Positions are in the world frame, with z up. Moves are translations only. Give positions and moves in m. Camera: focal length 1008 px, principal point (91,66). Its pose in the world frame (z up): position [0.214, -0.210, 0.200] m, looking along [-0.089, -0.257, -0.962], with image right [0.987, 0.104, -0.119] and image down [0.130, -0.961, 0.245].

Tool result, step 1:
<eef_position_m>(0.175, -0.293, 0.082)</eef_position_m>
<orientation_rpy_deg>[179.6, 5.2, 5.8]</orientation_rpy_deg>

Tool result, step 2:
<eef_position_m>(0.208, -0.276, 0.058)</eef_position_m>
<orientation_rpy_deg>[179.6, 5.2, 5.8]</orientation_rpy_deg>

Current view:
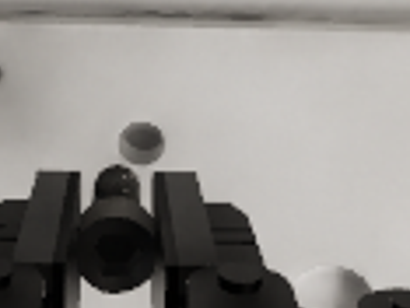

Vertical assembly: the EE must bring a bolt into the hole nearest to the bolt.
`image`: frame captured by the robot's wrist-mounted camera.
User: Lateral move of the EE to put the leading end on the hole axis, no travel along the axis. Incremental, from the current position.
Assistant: (0.003, 0.002, 0.000)
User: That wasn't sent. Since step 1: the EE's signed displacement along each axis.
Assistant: (0.033, 0.017, -0.024)
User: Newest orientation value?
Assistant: [179.6, 5.2, 5.8]
